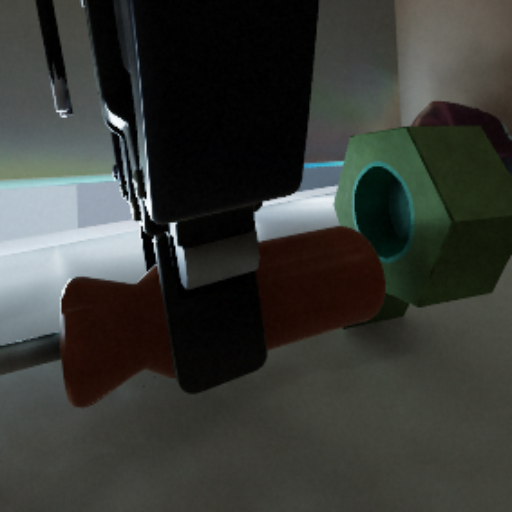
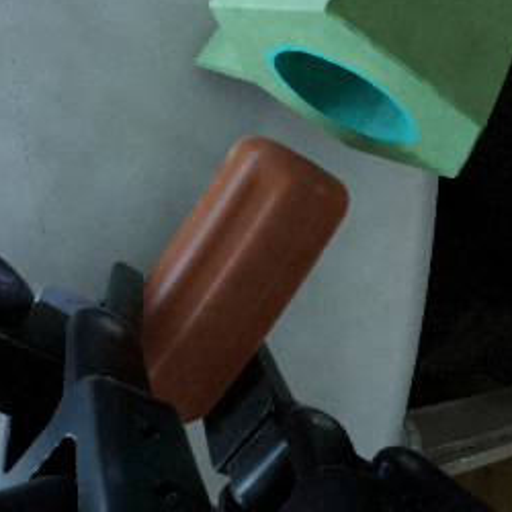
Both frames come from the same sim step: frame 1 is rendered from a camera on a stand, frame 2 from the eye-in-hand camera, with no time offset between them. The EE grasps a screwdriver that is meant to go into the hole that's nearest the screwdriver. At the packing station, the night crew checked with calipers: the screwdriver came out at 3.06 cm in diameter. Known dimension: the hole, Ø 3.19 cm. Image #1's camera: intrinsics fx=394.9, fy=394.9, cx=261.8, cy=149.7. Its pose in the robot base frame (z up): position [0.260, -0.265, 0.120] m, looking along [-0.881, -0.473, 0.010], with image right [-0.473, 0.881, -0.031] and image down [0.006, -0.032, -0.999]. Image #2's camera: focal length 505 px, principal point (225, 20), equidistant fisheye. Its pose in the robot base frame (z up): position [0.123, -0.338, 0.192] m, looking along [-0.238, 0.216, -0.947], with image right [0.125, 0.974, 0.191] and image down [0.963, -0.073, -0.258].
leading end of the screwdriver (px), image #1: (361, 269)
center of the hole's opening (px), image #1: (379, 211)
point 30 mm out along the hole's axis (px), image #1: (302, 218)
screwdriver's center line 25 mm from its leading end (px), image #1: (293, 286)
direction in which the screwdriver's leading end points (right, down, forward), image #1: [0.92, -0.09, 0.38]
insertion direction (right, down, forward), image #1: [0.94, -0.03, 0.34]
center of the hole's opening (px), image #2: (340, 98)
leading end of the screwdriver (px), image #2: (301, 160)
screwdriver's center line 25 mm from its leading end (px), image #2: (243, 252)
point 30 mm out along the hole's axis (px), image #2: (260, 226)
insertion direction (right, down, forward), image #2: [0.55, -0.77, 0.32]
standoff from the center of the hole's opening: 11.6 mm
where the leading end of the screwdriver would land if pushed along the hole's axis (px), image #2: (326, 119)
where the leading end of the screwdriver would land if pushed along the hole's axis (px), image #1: (390, 265)
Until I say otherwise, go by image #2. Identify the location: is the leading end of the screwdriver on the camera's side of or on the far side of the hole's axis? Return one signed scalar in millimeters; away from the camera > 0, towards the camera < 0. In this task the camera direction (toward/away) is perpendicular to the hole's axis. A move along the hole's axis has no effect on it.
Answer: 18.3
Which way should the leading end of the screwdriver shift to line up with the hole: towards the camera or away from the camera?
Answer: towards
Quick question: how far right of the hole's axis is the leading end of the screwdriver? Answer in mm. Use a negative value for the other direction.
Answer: -0.3
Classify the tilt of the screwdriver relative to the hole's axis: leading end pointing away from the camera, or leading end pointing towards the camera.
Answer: towards
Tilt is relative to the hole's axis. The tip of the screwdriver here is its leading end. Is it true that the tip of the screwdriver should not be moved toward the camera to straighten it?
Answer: Yes
